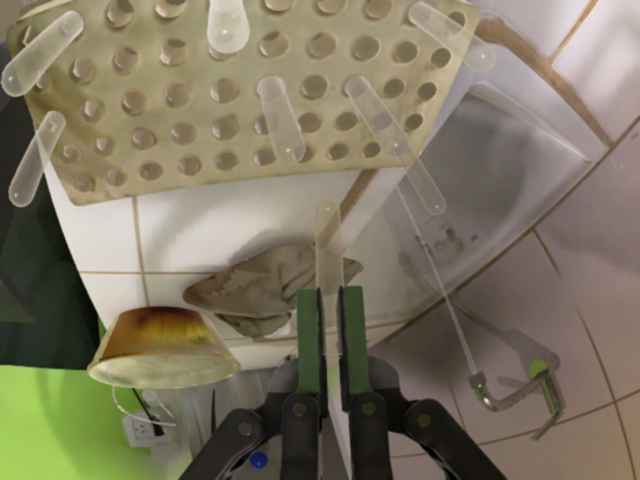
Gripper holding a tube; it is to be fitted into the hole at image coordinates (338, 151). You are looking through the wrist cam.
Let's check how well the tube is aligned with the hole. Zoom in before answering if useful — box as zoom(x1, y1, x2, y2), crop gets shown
zoom(210, 100, 400, 290)
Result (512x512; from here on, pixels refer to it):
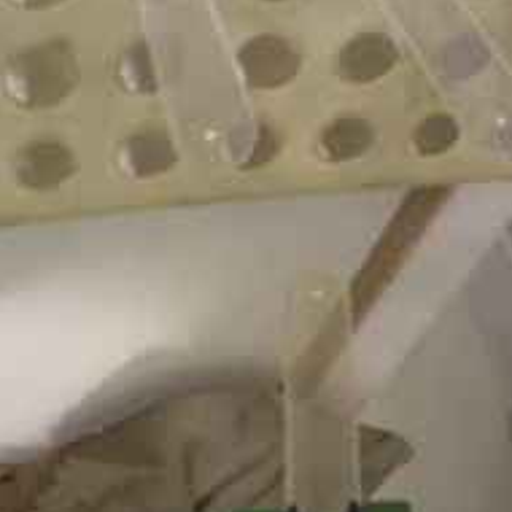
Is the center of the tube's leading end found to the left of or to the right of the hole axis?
left
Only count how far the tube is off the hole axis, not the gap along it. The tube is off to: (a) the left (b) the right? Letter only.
a
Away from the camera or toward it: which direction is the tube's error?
Toward the camera.
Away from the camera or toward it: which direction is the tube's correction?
Away from the camera.
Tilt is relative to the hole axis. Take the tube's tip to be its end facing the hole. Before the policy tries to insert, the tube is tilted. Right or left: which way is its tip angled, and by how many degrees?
Right, 14 degrees
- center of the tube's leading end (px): (315, 274)
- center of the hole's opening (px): (346, 139)
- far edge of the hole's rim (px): (353, 158)
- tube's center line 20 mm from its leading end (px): (319, 370)
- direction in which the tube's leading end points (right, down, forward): [-0.01, -0.85, 0.52]
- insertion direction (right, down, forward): [-0.25, -0.81, 0.52]
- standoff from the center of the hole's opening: 38.8 mm
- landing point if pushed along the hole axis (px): (264, 133)
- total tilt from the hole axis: 14 degrees
